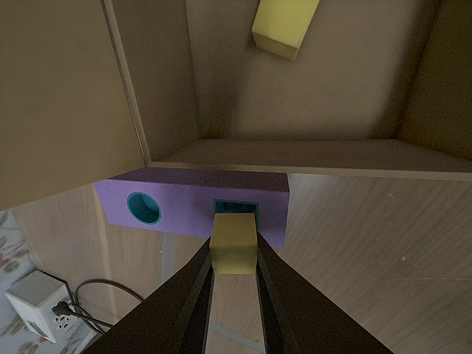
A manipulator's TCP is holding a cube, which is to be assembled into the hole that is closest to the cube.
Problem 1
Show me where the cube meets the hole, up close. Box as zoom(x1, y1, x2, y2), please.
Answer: zoom(190, 170, 300, 280)
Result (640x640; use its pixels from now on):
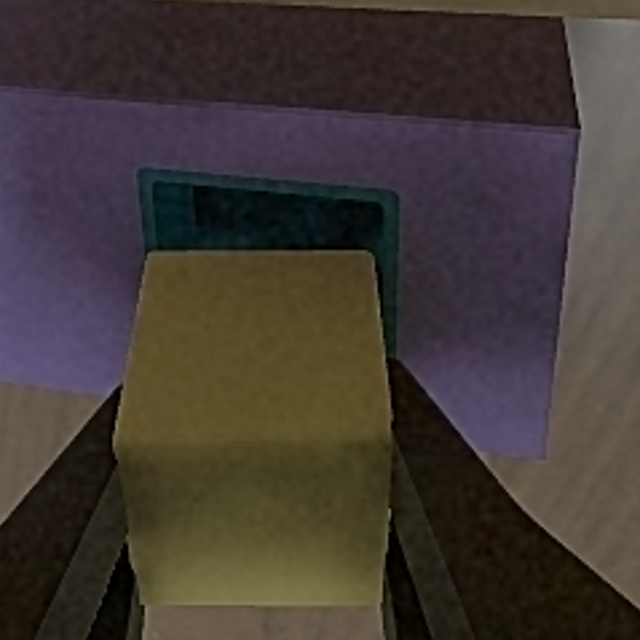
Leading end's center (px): (262, 330)
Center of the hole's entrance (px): (268, 289)
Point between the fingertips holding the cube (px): (259, 411)
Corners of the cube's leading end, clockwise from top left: (146, 248), (373, 247), (366, 404), (162, 403)
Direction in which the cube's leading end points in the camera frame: [0.02, -0.49, 0.87]
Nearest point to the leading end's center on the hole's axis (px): (259, 314)
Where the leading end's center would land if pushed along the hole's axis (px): (270, 304)
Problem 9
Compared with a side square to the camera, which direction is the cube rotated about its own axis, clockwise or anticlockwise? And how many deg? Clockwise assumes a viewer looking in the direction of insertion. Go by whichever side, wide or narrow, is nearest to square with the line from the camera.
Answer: 2 degrees anticlockwise
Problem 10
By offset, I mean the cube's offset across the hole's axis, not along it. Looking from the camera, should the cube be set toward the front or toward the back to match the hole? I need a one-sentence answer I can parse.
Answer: It should be set toward the front.
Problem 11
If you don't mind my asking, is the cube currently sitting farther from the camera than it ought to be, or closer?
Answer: farther
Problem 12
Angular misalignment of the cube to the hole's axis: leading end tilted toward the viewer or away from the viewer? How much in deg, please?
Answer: 3 degrees toward
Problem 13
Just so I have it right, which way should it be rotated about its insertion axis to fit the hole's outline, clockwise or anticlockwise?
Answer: Anticlockwise
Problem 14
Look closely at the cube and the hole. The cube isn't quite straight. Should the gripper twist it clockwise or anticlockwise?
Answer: anticlockwise
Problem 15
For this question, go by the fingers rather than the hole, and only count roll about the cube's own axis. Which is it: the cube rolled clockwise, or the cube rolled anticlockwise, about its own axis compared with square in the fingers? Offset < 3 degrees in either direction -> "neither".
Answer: neither
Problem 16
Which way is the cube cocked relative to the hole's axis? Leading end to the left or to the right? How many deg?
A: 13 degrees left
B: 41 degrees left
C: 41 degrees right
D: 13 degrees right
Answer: A
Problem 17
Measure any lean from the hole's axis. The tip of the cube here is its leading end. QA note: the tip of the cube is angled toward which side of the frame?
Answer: Left
